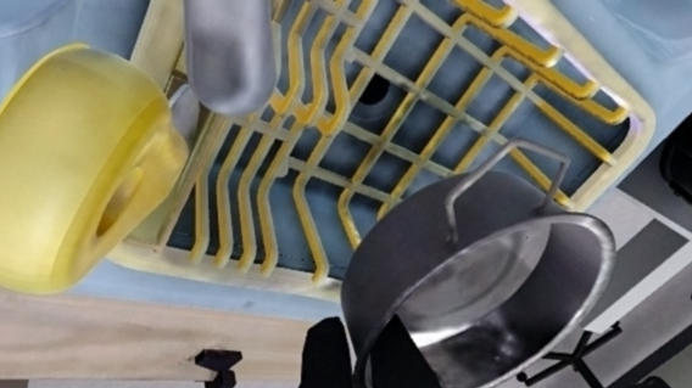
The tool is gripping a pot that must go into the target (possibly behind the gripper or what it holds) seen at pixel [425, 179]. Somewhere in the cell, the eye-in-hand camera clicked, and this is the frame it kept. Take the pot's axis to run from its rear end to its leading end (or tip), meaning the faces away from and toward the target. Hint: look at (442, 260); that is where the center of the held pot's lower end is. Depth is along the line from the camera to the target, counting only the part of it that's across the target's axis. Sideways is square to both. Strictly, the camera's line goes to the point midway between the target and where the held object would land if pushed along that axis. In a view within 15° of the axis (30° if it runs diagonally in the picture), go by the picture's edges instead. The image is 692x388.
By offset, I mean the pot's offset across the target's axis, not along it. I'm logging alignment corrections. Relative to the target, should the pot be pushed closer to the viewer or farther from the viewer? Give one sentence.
It should be pushed closer to the viewer.
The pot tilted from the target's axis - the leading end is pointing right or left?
Left
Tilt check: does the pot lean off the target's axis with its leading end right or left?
Left
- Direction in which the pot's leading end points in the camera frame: [-0.40, -0.68, 0.62]
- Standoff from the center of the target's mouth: 15.9 mm
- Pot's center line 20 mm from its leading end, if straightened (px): (467, 299)
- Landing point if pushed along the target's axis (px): (425, 233)
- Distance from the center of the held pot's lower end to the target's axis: 27.4 mm
